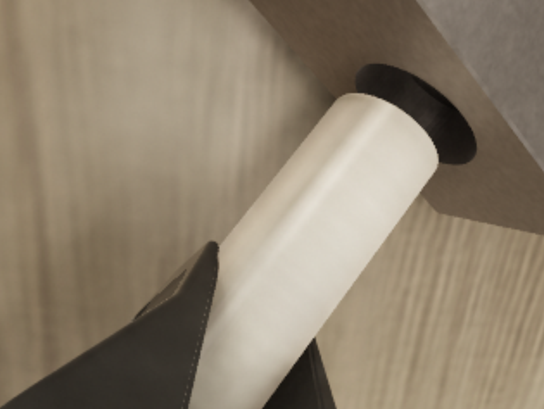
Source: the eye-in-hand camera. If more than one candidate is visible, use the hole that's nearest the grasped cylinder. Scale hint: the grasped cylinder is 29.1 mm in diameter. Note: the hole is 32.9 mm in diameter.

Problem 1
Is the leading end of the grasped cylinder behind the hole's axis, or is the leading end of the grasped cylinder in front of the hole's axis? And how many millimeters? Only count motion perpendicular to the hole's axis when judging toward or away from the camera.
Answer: behind, 7.2 mm

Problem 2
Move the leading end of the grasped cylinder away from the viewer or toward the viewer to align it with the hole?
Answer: toward

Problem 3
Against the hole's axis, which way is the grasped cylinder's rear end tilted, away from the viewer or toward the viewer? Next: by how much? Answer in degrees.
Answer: toward, 7°

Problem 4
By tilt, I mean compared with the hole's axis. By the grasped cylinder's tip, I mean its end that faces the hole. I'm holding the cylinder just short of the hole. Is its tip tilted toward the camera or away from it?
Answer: Away from the camera.

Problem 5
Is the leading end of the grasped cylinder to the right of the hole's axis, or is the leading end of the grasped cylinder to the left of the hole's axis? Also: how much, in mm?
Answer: left, 2.1 mm

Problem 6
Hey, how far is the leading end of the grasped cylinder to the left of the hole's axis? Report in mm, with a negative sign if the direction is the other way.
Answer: +2.1

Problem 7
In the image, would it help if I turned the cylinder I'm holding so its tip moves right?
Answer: Yes

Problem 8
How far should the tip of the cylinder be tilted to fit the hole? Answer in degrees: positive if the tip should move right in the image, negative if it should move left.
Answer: +3°
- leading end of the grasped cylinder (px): (383, 137)
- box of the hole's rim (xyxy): [355, 63, 476, 165]
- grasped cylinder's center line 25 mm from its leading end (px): (323, 215)
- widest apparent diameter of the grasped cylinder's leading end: 121 px
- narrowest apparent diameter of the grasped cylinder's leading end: 60 px
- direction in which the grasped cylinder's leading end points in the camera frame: [0.61, -0.77, 0.19]
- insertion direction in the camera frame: [0.65, -0.76, 0.06]

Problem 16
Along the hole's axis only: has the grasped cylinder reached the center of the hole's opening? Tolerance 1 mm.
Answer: no
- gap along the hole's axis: 5.2 mm
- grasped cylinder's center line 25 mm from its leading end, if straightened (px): (317, 215)
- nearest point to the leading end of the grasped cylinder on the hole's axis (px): (398, 133)
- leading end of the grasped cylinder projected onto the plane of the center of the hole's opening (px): (396, 121)
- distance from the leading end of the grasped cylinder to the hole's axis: 7.5 mm
